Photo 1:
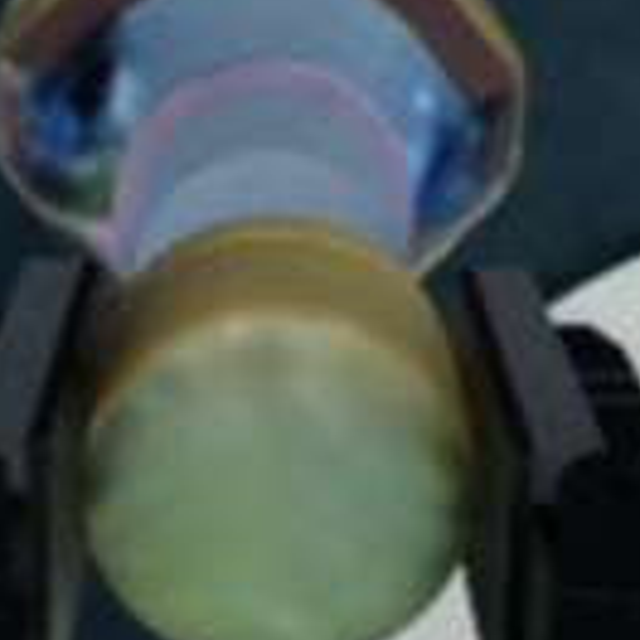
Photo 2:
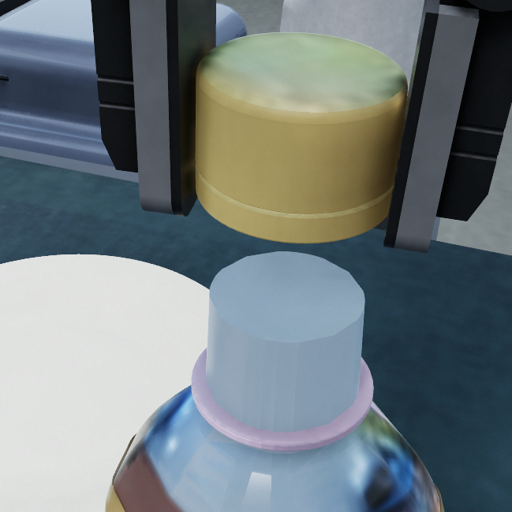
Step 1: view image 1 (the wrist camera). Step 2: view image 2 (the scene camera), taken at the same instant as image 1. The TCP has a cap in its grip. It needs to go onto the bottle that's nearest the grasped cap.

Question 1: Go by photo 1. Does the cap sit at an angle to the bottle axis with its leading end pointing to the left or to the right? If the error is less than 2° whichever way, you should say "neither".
neither
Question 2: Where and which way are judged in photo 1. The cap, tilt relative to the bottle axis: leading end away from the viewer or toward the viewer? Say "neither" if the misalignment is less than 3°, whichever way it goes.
neither
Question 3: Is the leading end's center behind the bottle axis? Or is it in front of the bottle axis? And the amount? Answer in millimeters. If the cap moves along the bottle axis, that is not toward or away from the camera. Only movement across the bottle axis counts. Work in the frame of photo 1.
behind, 2 mm
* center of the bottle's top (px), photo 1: [268, 277]
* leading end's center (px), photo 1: [273, 381]
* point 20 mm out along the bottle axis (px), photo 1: [272, 364]
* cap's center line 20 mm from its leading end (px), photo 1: [276, 491]
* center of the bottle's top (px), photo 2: [287, 293]
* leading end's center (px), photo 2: [294, 190]
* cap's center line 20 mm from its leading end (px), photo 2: [303, 73]
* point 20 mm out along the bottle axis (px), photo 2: [294, 192]
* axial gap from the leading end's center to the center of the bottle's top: 19 mm
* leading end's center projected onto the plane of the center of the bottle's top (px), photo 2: [288, 286]
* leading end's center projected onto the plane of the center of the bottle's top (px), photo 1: [269, 296]
